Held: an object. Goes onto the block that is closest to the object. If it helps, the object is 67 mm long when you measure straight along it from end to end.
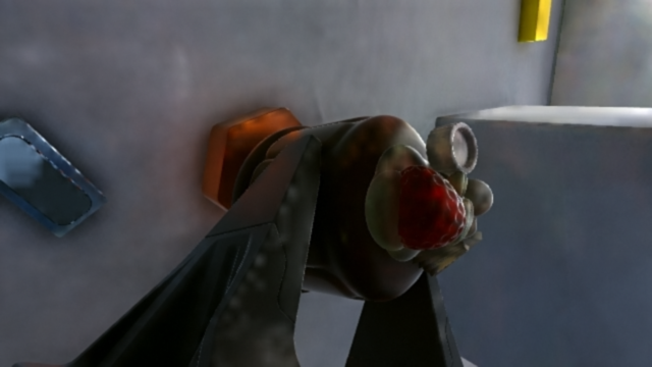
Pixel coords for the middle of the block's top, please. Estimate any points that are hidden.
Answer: (275, 171)
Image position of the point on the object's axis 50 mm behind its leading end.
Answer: (419, 205)
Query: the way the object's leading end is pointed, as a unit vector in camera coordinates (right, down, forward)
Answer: [-0.69, 0.06, 0.72]
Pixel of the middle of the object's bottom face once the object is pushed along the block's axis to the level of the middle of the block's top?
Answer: (283, 198)
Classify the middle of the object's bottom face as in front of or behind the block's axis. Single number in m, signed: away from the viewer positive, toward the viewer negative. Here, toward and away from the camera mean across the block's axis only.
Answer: +0.009
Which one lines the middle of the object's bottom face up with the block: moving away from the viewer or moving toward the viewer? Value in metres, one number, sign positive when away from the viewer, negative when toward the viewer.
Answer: -0.009
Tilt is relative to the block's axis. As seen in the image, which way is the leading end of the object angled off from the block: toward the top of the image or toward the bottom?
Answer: bottom
